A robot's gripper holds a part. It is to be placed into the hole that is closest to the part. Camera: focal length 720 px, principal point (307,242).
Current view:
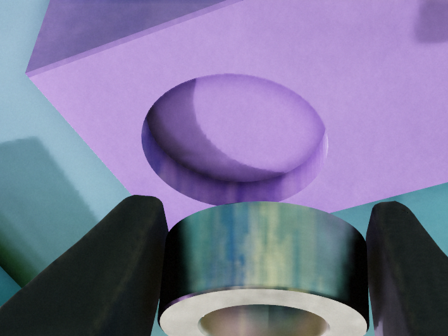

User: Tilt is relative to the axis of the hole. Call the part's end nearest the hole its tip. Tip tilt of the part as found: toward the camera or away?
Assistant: As found, the tip is tilted 12° toward the camera.

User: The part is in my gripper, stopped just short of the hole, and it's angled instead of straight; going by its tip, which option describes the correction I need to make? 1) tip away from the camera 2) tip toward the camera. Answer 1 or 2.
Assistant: 1

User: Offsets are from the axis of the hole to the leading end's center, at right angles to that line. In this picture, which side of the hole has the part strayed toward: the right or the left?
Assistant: It has strayed toward the right.

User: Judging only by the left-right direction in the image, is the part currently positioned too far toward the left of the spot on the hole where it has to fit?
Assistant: No

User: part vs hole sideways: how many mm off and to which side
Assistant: 5.0 mm, right

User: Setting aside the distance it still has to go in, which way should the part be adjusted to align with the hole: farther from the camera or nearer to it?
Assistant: Farther

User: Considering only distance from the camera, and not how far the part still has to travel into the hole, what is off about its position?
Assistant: It is too close to the camera

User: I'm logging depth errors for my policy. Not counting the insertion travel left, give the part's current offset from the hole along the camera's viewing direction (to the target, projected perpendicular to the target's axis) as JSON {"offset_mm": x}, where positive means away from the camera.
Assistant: {"offset_mm": -10.7}
